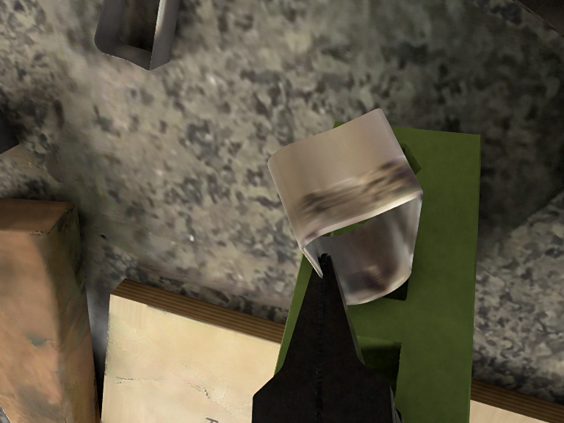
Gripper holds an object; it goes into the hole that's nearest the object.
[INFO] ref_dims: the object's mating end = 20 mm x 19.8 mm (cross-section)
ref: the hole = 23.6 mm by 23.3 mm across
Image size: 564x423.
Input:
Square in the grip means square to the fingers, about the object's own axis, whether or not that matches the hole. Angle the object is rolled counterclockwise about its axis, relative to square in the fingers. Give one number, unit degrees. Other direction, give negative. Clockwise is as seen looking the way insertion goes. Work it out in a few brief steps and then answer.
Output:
Across its leading end, its midline runs from (346, 271) to (379, 258)
Square in the fingers, that would run from (345, 267) to (381, 263)
So it's rolled about 17° counterclockwise
So: 17

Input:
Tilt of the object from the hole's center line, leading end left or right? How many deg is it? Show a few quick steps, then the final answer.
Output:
Leading end at (363, 265)
50 mm back along its center line: (342, 187)
If it were straight, that would be at (367, 129)
The difference has a component of 21.7 px left
At about 5.1 px/mm, that's 21.7 / 5.1 = 4.3 mm
Its tail end leans asin(4.3 / 50) = 5° that way, so its leading end points right
So: right, 5°

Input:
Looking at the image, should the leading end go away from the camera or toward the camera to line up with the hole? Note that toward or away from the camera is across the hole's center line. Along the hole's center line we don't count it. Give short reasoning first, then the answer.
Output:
Leading end at (363, 265), hole at (368, 258)
Gap along the axis ≈ 7.1 mm
Pushed straight in, it lands at (362, 279)
Its miss has a component of 21.0 px toward the camera
Scale that way ≈ 3.07 px/mm
Offset = 21.0 / 3.07 = 6.8 mm
So: away

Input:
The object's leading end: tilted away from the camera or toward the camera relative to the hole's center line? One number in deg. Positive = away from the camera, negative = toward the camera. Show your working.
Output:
If it were straight, the object would be seen about 33° from end-on
It's seen about 18° from end-on
Its tail end leans 33 - 18 = 15° toward the camera, so its leading end points away from the camera
So: 15

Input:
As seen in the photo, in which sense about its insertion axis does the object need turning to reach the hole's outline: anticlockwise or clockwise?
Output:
clockwise

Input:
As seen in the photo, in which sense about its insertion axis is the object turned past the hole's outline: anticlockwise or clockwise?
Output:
anticlockwise
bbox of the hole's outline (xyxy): [318, 220, 414, 301]
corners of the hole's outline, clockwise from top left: (333, 220), (414, 230), (406, 301), (318, 288)
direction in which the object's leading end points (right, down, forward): [0.19, 0.38, 0.91]
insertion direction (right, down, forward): [0.08, 0.61, 0.79]
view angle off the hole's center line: 34°
